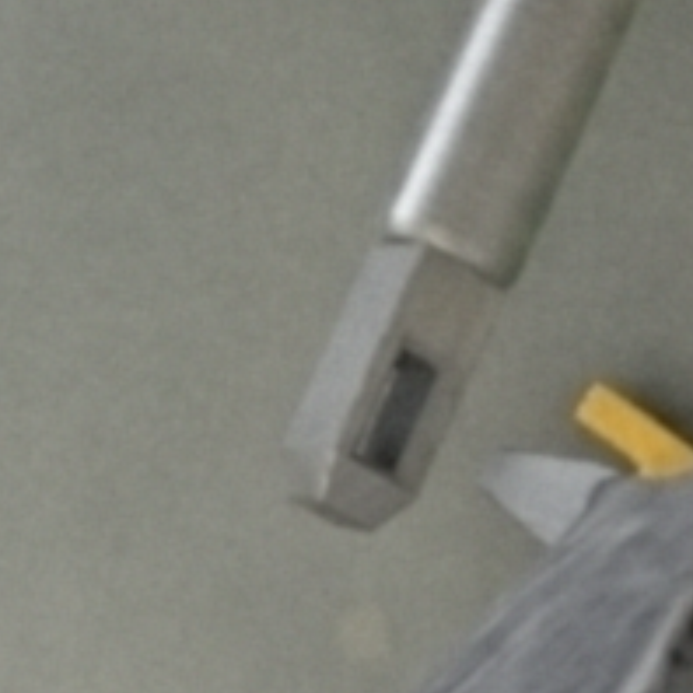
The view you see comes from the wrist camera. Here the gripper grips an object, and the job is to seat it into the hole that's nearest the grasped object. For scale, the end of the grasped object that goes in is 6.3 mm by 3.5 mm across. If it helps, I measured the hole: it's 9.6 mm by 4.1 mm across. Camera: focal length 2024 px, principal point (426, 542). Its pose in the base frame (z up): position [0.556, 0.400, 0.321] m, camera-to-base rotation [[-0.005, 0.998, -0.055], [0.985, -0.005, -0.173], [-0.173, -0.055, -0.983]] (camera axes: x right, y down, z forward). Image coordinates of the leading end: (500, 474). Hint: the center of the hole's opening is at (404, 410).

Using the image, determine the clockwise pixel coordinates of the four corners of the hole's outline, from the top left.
(407, 341), (450, 368), (401, 479), (357, 453)
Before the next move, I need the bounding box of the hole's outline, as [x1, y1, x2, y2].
[357, 341, 450, 479]
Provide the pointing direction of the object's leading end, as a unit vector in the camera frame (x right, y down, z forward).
[-0.44, -0.24, 0.86]
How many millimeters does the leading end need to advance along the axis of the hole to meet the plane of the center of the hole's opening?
3 mm
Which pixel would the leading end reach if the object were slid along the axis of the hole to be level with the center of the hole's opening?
(478, 473)
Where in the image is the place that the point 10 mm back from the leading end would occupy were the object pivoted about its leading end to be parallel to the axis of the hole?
(571, 480)
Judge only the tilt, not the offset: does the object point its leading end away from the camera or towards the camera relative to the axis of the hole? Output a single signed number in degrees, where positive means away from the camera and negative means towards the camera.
4
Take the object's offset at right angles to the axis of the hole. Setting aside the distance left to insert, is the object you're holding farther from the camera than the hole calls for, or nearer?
Farther
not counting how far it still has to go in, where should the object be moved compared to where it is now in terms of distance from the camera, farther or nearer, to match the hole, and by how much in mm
nearer, 7 mm
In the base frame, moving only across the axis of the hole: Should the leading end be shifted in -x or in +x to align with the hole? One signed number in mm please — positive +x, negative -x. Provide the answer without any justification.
-5
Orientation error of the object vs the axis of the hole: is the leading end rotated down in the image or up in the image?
up
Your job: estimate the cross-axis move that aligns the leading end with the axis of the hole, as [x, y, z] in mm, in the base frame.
[-4.7, -5.3, 5.4]
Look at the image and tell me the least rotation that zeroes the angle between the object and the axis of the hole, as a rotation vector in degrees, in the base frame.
[-4, -7, 7]
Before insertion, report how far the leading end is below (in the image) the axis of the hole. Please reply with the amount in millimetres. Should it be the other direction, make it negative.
5
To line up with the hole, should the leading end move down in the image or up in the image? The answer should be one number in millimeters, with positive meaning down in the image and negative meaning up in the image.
-5
